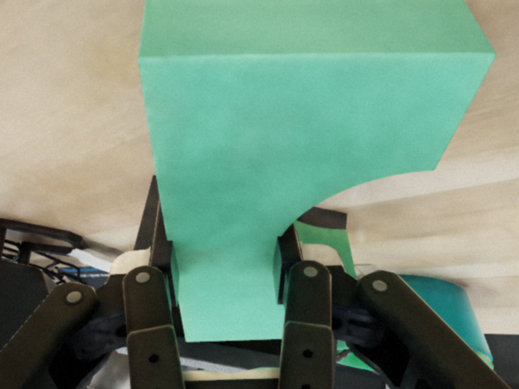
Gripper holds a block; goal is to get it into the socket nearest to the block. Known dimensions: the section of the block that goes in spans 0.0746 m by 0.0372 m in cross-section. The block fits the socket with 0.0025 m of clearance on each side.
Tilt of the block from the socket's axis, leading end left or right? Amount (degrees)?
5° right
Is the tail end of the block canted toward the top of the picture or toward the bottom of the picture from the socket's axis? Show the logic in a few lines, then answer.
Leading end at x=262, y=303
50 mm back along its center line: x=270, y=248
If it were straight, that would be at x=284, y=277
The difference has a component of 30.3 px toward the top of the picture
At about 2.43 px/mm, that's 30.3 / 2.43 = 12.5 mm
Its tail end leans asin(12.5 / 50) = 14° that way, so its leading end points toward the bottom of the picture
=> up
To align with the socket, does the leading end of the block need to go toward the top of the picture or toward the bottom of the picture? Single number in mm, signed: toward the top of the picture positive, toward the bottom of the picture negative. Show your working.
Leading end at x=262, y=303, socket at x=228, y=303
Gap along the axis ≈ 15.0 mm
Pushed straight in, it lands at x=257, y=309
Its miss has a component of 5.4 px toward the bottom of the picture
Scale that way ≈ 1.92 px/mm
Offset = 5.4 / 1.92 = 2.8 mm
=> 2.8
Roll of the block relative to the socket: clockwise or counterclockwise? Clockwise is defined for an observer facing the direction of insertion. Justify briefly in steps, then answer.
Across its leading end, its midline runs from x=186, y=306 to x=337, y=301
Matched to the socket, that would run from x=187, y=293 to x=339, y=315
So it's rolled about 11° counterclockwise
=> counterclockwise
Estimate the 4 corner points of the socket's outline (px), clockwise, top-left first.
x=161, y=251, x=307, y=279, x=298, y=359, x=143, y=330
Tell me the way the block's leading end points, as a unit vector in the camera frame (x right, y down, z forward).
[-0.01, 0.59, 0.81]
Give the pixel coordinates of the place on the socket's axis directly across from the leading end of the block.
x=231, y=297
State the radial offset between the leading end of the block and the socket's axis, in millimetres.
15.4
